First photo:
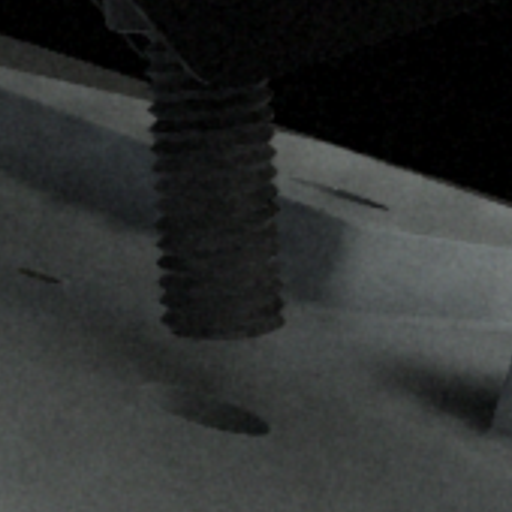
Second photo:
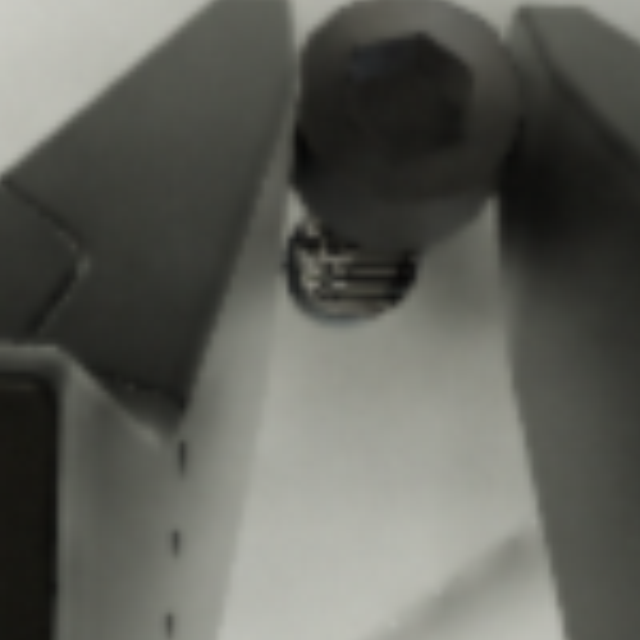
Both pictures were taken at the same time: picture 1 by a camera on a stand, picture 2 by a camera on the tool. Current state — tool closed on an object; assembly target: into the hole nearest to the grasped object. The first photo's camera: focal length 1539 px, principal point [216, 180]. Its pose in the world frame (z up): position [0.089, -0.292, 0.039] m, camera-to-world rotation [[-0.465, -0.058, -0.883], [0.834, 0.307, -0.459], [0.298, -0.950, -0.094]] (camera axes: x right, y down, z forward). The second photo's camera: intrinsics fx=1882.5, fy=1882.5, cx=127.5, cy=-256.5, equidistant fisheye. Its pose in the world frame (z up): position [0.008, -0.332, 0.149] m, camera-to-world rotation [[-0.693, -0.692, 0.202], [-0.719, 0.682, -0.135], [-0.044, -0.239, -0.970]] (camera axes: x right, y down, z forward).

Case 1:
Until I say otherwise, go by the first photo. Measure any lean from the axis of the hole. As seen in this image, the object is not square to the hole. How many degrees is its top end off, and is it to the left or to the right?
20 degrees, to the left

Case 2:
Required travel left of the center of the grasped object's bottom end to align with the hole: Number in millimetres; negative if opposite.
-0.5

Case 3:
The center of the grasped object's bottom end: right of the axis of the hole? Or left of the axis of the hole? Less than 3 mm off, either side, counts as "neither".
neither

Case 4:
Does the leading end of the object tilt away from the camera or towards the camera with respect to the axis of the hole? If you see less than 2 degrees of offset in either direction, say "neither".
Away

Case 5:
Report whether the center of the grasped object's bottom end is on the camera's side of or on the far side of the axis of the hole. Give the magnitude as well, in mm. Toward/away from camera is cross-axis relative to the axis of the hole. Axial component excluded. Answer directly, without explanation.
0.0 mm
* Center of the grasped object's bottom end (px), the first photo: [223, 324]
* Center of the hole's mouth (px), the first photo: [205, 407]
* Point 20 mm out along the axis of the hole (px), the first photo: [295, 122]
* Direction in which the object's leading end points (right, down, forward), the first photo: [0.05, 0.98, 0.17]
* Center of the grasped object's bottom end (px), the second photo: [356, 260]
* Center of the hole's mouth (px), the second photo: [348, 264]
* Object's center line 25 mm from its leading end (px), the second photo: [402, 114]
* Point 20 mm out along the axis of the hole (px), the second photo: [371, 276]
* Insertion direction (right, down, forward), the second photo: [0.04, 0.24, 0.97]
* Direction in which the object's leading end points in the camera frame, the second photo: [0.01, 0.57, 0.82]
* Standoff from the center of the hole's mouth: 5.7 mm
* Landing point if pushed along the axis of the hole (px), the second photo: [350, 257]
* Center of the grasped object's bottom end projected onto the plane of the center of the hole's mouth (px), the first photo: [197, 404]

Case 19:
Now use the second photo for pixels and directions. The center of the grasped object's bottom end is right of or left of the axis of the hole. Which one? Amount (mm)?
Right, 0.2 mm
